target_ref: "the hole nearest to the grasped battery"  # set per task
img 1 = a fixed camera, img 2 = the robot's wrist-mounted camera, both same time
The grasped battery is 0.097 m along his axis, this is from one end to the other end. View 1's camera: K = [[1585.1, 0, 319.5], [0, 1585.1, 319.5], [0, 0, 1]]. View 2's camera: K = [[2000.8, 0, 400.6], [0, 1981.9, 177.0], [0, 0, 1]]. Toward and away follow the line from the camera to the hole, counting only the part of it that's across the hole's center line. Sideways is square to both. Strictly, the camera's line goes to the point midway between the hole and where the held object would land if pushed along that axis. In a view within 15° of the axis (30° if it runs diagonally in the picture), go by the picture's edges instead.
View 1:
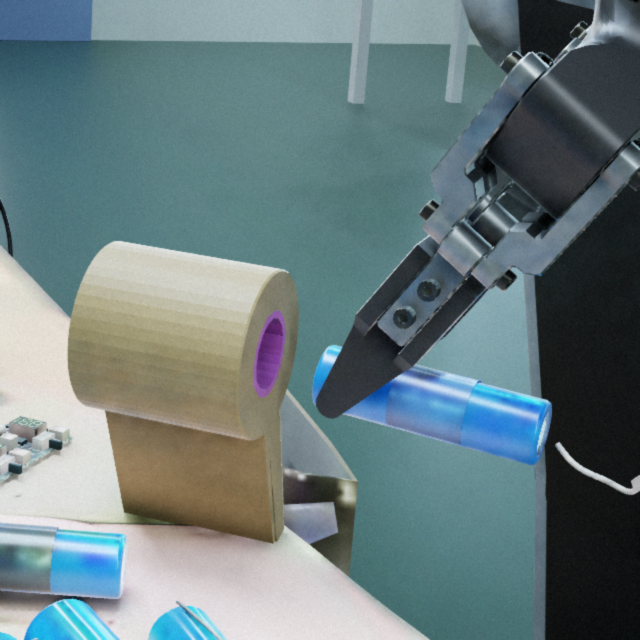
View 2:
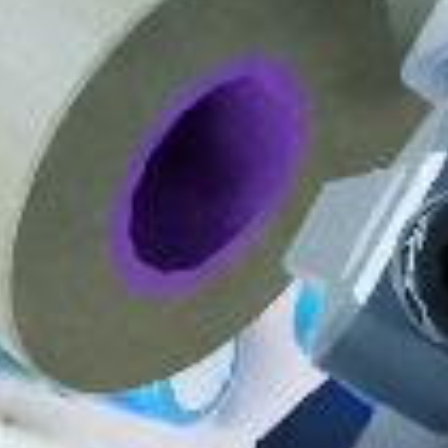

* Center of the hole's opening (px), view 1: (269, 355)
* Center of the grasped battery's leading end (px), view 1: (323, 375)
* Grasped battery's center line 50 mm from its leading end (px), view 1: (494, 420)
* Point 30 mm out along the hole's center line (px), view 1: (371, 374)
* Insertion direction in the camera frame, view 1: [-0.94, -0.17, 0.28]
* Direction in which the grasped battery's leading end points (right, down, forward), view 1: [-0.92, -0.24, 0.30]
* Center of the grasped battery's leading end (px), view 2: (355, 268)
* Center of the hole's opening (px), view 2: (215, 175)
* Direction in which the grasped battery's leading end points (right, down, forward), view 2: [-0.74, -0.53, 0.42]
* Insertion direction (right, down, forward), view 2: [-0.73, -0.48, 0.48]
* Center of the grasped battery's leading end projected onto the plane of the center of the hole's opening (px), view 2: (230, 181)
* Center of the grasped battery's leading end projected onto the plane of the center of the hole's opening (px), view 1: (268, 364)

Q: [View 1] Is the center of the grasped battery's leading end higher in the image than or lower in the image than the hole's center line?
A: Lower

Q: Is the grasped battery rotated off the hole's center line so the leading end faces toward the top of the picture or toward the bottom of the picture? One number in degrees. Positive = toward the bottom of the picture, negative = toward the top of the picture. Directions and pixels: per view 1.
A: -4

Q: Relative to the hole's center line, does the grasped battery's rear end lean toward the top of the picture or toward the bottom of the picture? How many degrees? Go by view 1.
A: Down, 4°

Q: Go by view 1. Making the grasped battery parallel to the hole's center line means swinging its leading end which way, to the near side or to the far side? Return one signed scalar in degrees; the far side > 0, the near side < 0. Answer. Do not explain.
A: -1

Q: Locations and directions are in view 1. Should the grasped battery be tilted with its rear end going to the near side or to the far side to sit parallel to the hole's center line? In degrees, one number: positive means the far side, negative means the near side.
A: 1

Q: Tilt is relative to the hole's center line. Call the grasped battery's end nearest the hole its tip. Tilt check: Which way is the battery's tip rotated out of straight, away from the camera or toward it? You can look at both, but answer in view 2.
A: The tip is rotated 4° toward the camera.
